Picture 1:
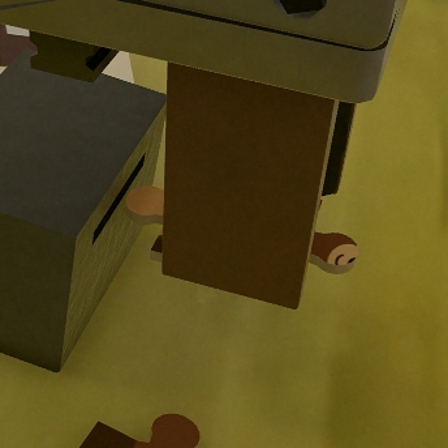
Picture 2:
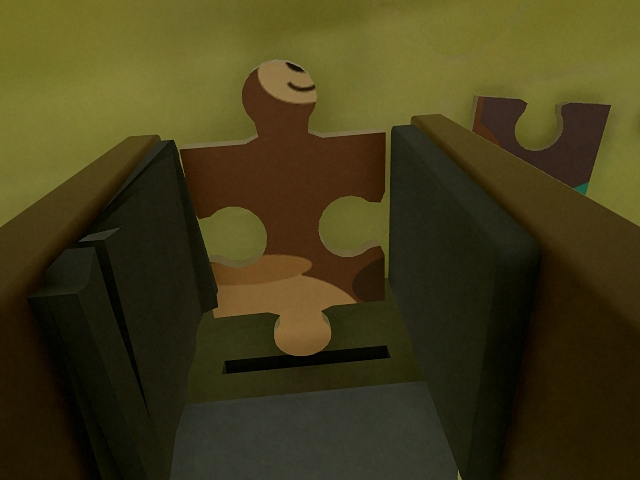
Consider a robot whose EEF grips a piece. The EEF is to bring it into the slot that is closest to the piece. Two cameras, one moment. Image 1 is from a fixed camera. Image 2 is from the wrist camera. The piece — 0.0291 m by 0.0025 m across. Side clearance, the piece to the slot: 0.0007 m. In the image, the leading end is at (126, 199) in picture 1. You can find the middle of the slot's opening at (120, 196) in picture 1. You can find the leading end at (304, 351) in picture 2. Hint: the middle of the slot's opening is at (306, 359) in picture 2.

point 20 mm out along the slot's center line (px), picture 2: (296, 260)
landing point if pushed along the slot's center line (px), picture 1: (120, 197)
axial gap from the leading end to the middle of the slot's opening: 1.5 mm

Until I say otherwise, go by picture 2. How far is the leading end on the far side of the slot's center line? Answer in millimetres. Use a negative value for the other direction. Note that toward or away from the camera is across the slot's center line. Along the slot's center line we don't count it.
0.3
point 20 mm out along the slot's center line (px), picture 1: (208, 227)
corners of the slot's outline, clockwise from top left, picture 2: (224, 360), (386, 345), (390, 357), (221, 374)
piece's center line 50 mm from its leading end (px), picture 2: (275, 60)

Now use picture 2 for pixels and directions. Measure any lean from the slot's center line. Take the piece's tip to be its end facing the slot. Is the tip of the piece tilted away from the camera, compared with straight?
Yes
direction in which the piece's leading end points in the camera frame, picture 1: [-0.96, -0.24, 0.16]
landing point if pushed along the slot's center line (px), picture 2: (305, 358)

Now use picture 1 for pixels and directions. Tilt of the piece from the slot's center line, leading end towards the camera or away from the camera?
away

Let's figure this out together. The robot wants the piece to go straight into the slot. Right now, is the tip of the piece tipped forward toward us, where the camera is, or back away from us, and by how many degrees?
Back away from us, 4 degrees.
